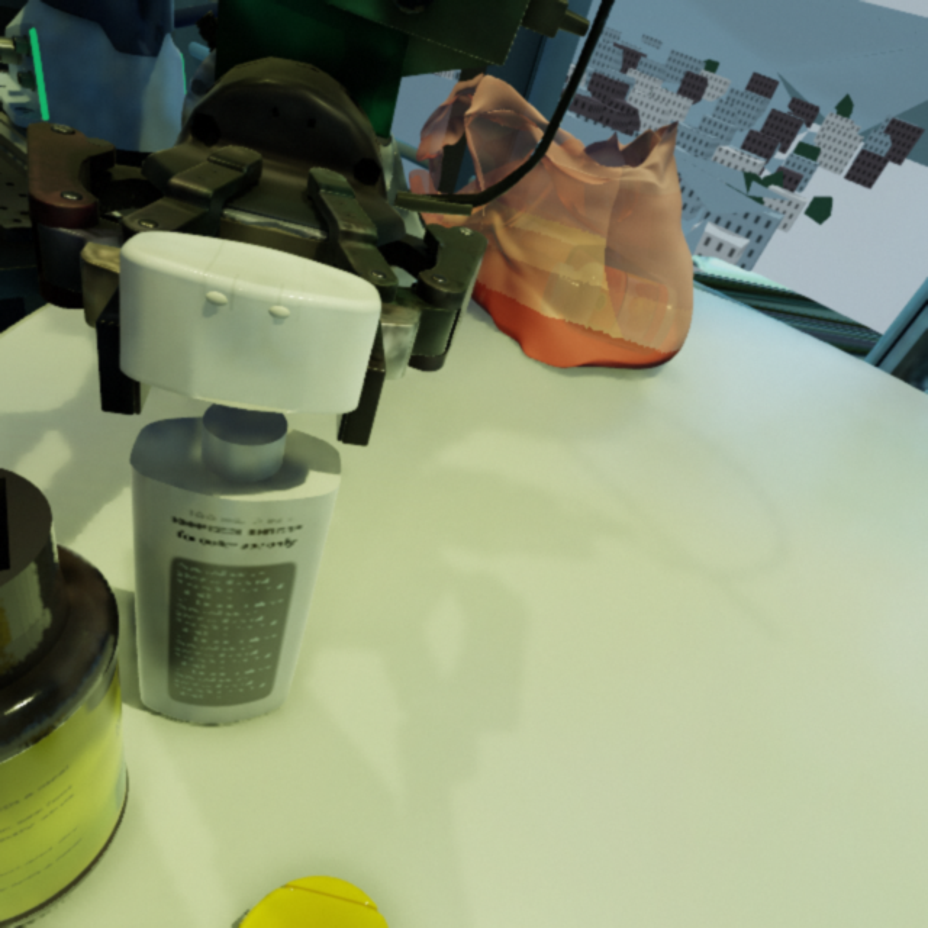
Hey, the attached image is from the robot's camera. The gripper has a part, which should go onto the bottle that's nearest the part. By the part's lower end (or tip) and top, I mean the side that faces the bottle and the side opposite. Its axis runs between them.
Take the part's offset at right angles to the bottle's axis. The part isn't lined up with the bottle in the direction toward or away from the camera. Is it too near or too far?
Too near
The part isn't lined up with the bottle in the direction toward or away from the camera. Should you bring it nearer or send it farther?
Farther
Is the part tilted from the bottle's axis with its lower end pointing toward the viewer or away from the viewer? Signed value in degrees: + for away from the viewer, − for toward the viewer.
-8.4
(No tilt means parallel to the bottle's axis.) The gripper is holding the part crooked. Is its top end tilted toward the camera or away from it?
away
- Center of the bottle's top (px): (246,420)
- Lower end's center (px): (247,376)
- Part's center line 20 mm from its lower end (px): (259,282)
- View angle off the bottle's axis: 53.2°
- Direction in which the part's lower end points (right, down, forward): [-0.27, 0.84, 0.47]
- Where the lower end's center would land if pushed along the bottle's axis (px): (242,427)
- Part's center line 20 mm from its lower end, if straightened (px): (256,287)
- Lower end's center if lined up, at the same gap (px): (251,370)
